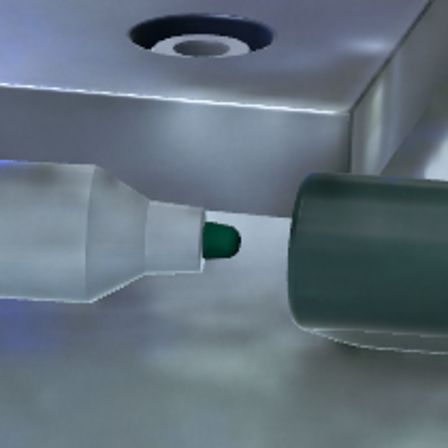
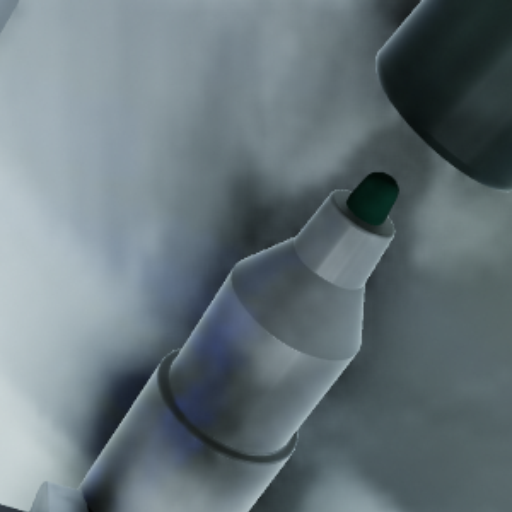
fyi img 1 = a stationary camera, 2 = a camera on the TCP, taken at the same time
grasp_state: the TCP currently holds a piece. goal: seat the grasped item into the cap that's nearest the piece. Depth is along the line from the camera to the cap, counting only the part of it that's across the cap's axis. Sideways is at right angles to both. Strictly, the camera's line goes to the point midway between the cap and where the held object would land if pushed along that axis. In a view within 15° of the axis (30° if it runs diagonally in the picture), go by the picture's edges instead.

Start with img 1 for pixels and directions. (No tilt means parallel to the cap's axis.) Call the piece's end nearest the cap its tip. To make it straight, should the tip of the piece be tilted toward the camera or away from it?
The tip should be tilted 8° toward the camera.
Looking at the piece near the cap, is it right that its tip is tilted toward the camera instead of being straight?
No
